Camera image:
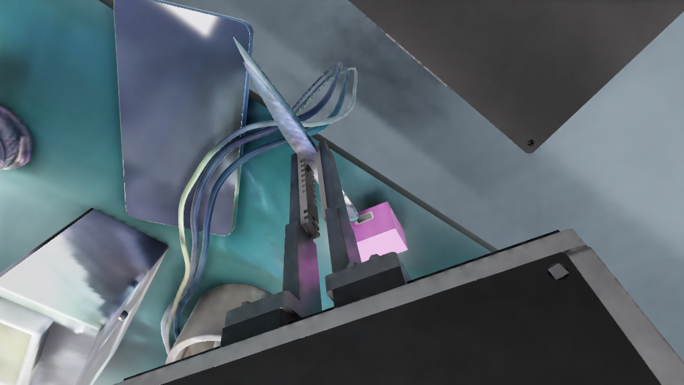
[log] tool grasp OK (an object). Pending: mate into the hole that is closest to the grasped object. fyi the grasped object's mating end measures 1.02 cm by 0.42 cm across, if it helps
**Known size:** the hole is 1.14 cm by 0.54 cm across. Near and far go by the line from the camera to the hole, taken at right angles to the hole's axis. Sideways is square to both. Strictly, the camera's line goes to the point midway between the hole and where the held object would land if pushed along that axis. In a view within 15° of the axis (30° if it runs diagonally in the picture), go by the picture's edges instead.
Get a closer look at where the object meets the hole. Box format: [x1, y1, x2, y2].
[300, 170, 400, 270]
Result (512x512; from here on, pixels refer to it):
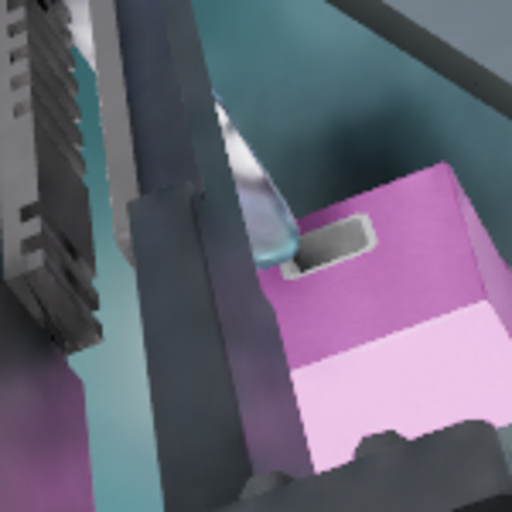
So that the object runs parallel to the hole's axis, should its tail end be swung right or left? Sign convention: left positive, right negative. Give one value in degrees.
1
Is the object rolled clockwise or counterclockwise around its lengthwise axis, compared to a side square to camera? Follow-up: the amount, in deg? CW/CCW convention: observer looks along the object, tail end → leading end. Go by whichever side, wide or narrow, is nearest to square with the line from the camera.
19° clockwise
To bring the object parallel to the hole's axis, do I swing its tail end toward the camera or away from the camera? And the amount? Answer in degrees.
2° toward
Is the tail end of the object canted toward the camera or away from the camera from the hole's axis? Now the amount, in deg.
2° away
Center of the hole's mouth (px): [326, 246]
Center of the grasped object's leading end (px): [276, 256]
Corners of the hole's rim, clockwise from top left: [283, 245], [361, 215], [369, 247], [290, 277]
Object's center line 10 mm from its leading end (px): [247, 214]
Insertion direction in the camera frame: [0.40, 0.57, 0.71]
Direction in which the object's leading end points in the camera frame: [0.40, 0.60, 0.69]
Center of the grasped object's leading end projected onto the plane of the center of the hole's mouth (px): [281, 264]
